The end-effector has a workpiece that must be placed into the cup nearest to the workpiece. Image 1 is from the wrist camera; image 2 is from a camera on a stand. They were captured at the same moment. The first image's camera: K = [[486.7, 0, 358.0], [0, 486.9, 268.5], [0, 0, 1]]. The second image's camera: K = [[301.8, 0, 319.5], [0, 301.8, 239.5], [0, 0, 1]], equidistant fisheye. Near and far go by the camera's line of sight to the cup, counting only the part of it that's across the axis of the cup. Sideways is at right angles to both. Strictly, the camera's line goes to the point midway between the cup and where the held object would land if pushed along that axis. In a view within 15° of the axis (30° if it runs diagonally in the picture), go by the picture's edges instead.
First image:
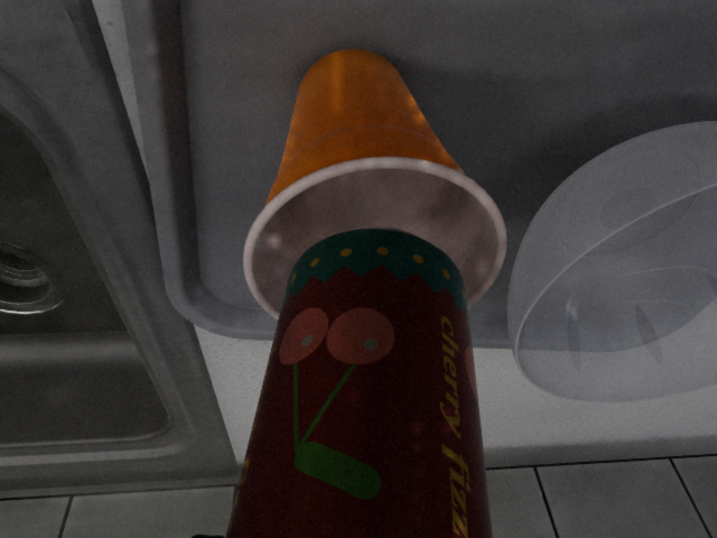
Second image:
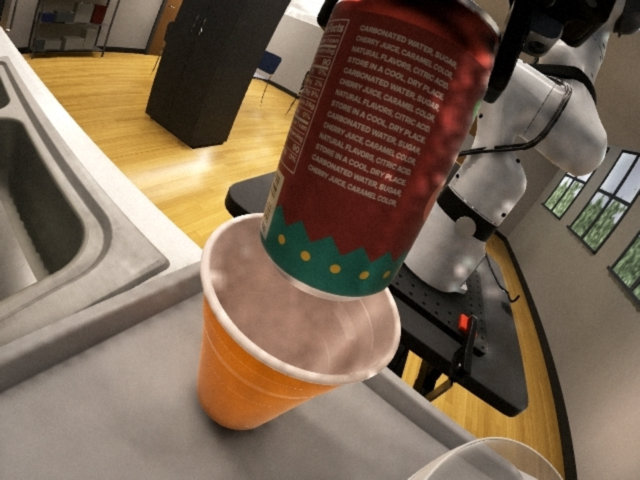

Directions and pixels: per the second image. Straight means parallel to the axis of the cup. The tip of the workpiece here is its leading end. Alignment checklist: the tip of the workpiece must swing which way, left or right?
left
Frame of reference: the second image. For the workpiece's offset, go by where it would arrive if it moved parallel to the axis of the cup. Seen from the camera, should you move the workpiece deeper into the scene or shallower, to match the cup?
Shallower
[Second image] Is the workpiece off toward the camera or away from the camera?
away from the camera
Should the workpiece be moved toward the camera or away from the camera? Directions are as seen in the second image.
toward the camera
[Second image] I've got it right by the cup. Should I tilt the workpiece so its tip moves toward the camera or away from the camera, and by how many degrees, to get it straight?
Tip away from the camera, 2°
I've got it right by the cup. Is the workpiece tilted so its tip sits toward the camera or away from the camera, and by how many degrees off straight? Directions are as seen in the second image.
Tip toward the camera, 2°
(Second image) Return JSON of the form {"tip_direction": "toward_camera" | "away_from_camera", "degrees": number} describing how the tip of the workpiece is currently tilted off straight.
{"tip_direction": "toward_camera", "degrees": 2}
